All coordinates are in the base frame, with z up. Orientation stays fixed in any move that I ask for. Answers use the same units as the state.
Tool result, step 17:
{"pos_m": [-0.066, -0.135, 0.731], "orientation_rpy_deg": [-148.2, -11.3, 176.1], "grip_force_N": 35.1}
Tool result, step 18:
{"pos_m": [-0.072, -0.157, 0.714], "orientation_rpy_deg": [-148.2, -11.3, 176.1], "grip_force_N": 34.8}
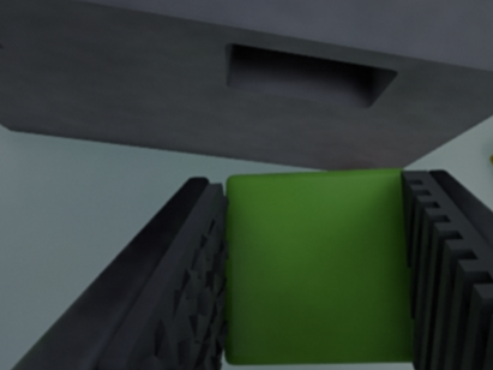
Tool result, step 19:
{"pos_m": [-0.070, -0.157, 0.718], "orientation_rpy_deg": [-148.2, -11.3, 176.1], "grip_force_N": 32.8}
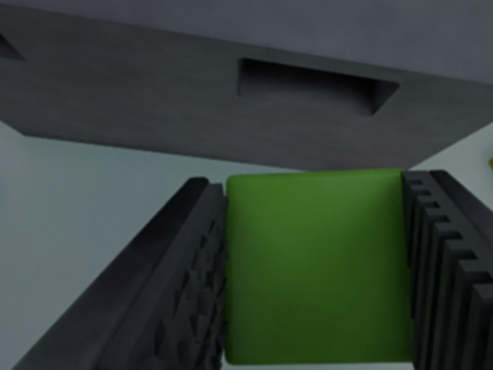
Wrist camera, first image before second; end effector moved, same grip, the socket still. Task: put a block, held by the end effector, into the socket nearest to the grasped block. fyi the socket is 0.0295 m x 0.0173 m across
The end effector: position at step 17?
[-0.066, -0.135, 0.731]
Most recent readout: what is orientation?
[-148.2, -11.3, 176.1]
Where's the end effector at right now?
[-0.070, -0.157, 0.718]
